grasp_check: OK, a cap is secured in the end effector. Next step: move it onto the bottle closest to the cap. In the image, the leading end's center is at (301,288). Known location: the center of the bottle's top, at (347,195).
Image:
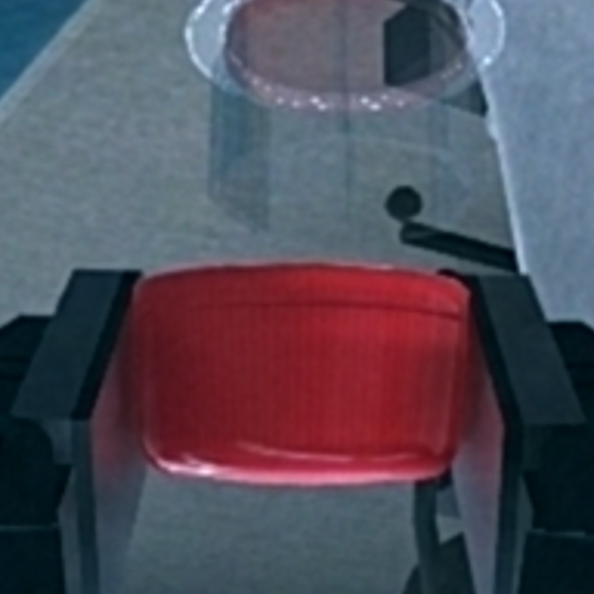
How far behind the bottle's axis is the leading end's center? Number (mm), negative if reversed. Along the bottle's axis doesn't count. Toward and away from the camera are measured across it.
4

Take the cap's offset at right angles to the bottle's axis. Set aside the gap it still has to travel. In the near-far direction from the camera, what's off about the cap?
It's too far from the camera.

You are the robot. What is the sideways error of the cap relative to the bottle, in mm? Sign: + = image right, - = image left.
-4 mm

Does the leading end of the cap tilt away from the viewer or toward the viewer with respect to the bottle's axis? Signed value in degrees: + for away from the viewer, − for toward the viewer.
-13

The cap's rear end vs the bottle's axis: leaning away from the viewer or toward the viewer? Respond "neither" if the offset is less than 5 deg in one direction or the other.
Away

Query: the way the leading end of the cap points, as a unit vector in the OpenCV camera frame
[0.00, -0.96, 0.28]

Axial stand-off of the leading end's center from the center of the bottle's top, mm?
8 mm

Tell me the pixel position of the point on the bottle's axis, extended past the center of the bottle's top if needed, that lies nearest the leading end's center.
(348,272)

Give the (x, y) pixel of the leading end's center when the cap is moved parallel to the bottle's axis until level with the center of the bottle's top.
(301,213)
